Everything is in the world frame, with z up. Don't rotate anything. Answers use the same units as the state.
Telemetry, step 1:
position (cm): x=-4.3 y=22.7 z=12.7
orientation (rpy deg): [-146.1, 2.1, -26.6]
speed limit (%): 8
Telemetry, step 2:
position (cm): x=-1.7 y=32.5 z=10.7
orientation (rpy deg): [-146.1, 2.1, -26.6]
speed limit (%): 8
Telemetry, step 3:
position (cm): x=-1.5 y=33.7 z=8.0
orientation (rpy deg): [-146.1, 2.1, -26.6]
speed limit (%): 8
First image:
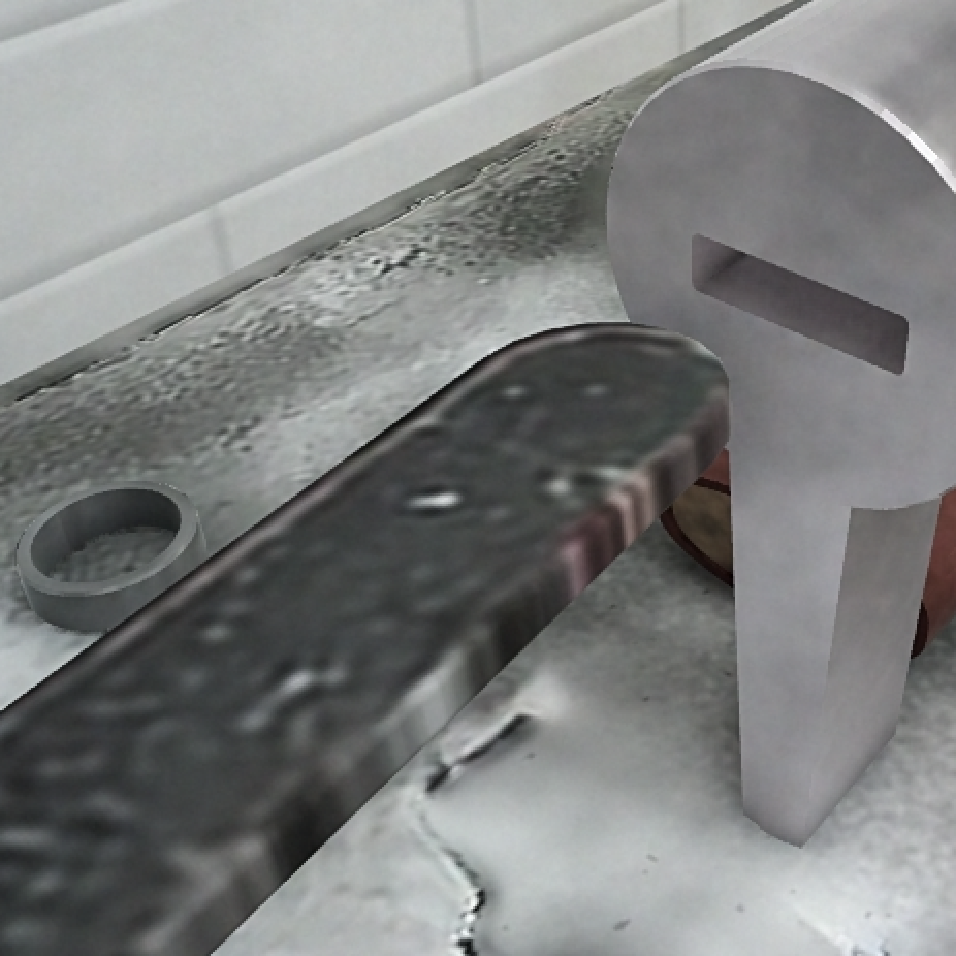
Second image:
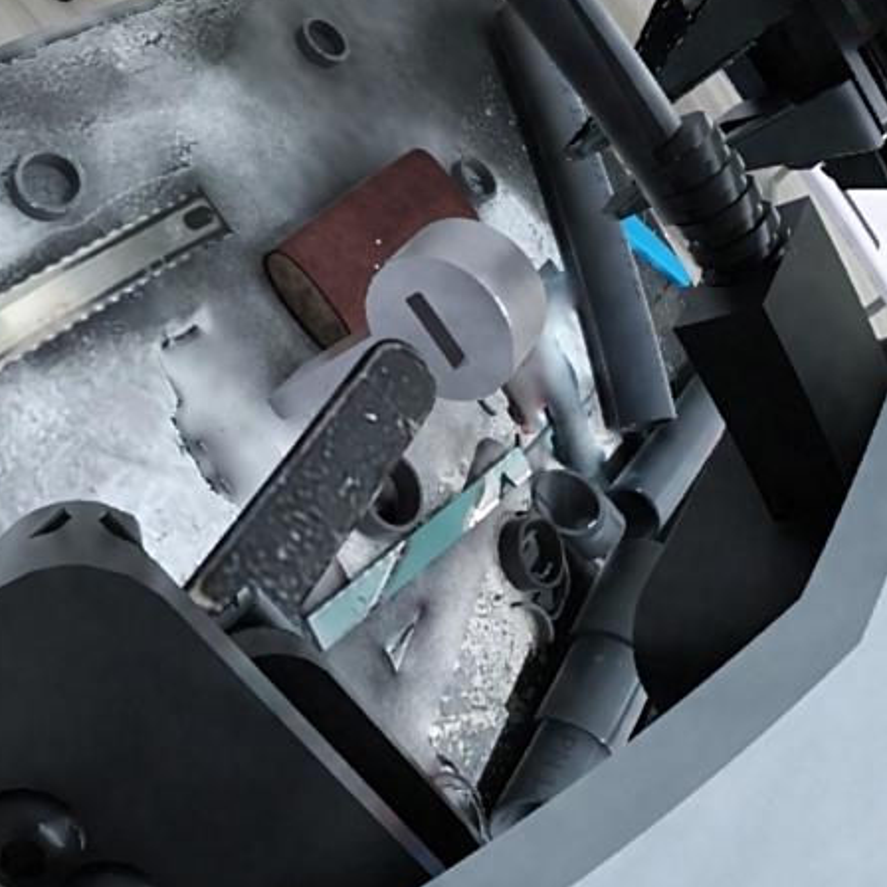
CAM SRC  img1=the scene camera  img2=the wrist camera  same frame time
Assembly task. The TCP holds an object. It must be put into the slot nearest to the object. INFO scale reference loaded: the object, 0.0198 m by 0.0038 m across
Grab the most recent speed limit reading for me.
8%
